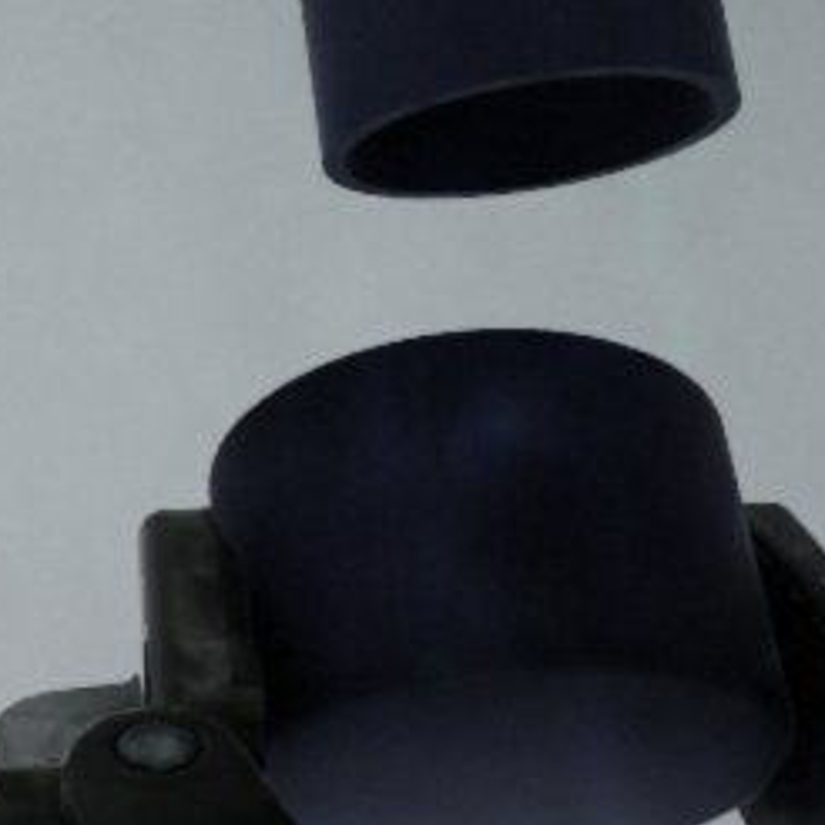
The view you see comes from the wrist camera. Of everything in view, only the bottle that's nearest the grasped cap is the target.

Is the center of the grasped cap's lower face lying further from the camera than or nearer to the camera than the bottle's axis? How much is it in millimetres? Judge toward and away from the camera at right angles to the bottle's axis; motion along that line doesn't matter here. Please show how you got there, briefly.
Leading end at (460, 463), bottle at (527, 139)
Gap along the axis ≈ 28.3 mm
Pushed straight on, it lands at (413, 142)
Its miss has a component of 15.0 px nearer to the camera
Scale that way ≈ 3.15 px/mm
Offset = 15.0 / 3.15 = 4.8 mm
So: 4.8 mm nearer

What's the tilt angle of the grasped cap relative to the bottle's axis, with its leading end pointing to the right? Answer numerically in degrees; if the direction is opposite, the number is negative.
0

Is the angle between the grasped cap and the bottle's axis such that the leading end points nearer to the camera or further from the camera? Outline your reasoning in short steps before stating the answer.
If it were straight, the grasped cap would be seen about 83° from end-on
It's seen about 61° from end-on
Its tail end leans 83 - 61 = 22° nearer to the camera, so its leading end points further from the camera
So: further
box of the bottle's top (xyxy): [323, 66, 740, 199]
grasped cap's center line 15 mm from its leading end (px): (484, 627)
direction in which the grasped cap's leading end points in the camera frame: [-0.01, -0.80, 0.59]
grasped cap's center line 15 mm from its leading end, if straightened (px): (487, 644)
